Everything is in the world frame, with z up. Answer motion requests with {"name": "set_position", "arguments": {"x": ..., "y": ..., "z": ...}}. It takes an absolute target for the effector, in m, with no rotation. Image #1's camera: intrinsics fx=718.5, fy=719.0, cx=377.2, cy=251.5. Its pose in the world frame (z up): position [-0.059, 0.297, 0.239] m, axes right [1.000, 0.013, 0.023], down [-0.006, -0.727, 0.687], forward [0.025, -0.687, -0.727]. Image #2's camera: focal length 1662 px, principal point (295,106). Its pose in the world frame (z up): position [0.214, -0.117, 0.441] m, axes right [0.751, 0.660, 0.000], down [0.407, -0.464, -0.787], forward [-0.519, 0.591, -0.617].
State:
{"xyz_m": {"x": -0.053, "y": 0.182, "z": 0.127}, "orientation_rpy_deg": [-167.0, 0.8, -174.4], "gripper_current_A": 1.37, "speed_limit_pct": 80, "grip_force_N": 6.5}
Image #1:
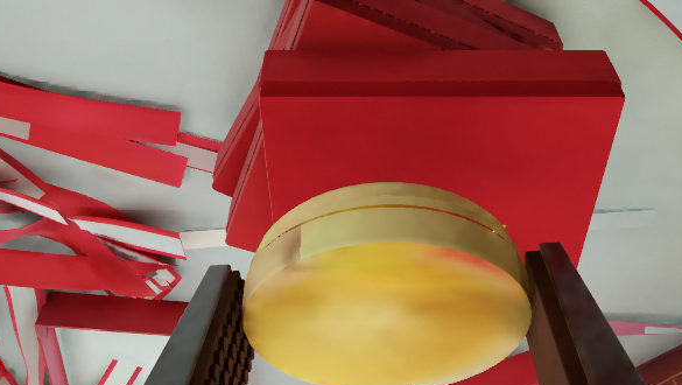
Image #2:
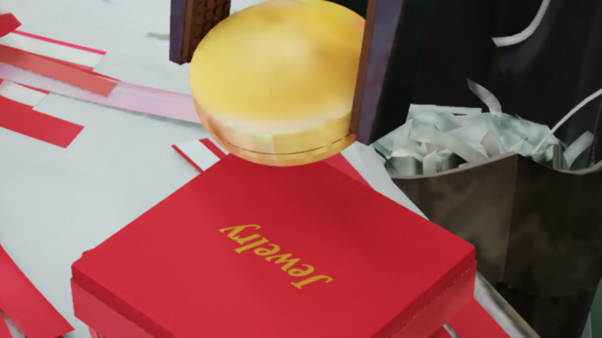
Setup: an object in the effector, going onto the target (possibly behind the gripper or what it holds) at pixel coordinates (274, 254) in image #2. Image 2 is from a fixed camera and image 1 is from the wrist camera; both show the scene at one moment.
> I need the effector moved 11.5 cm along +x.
{"name": "set_position", "arguments": {"x": 0.062, "y": 0.182, "z": 0.127}}
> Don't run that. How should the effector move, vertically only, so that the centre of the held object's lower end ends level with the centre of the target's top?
{"name": "set_position", "arguments": {"x": -0.053, "y": 0.182, "z": 0.089}}
